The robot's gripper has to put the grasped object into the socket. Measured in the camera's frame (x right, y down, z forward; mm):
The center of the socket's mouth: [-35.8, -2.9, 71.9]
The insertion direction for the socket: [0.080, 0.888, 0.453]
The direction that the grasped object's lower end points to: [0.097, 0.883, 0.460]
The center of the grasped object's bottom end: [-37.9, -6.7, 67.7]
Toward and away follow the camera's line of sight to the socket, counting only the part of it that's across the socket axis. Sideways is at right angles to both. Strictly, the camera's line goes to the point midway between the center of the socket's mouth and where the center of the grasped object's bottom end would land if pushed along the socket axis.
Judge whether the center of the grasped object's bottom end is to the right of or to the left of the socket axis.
left

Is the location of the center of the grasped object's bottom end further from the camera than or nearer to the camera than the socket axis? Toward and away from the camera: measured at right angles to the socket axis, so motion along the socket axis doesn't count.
nearer

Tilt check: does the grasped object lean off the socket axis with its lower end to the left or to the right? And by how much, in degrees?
right, 1 degree
